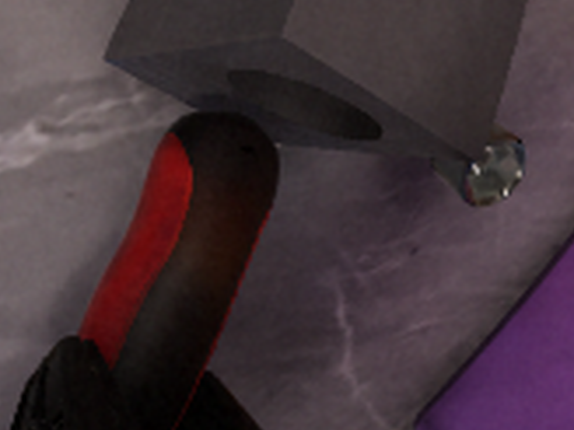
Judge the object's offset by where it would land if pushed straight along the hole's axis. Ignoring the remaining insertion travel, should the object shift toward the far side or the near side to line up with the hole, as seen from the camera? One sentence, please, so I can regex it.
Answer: It should shift toward the near side.
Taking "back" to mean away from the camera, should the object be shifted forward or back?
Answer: forward
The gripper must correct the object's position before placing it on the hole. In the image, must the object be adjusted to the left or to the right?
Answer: To the right
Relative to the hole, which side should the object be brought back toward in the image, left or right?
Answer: Right
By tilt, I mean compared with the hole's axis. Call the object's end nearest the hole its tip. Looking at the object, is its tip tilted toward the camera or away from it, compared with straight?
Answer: away
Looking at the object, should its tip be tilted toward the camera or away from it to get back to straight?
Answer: toward
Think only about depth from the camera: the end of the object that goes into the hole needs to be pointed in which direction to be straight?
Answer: Toward the camera
